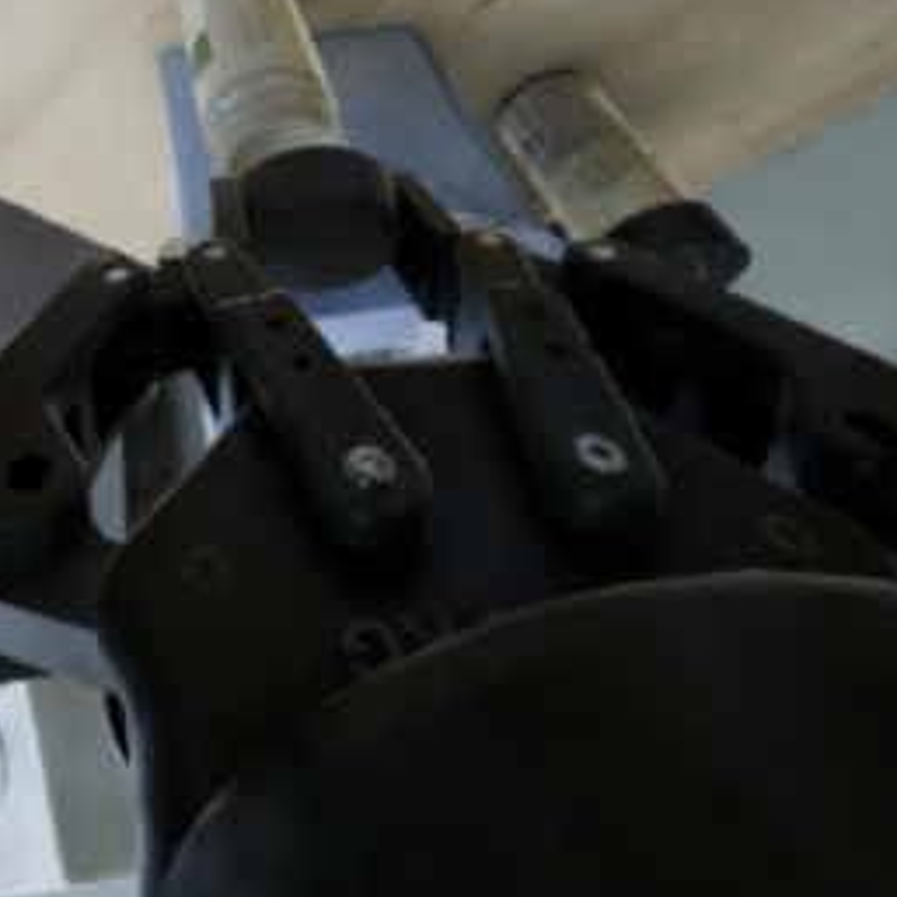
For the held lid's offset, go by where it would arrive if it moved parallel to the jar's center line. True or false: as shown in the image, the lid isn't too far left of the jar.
True
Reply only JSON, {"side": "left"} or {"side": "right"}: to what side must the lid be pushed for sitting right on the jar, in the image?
{"side": "left"}
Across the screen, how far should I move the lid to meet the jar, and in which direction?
4.5 mm to the left
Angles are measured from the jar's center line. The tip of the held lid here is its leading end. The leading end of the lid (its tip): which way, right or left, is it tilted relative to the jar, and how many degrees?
Right, 6.8°
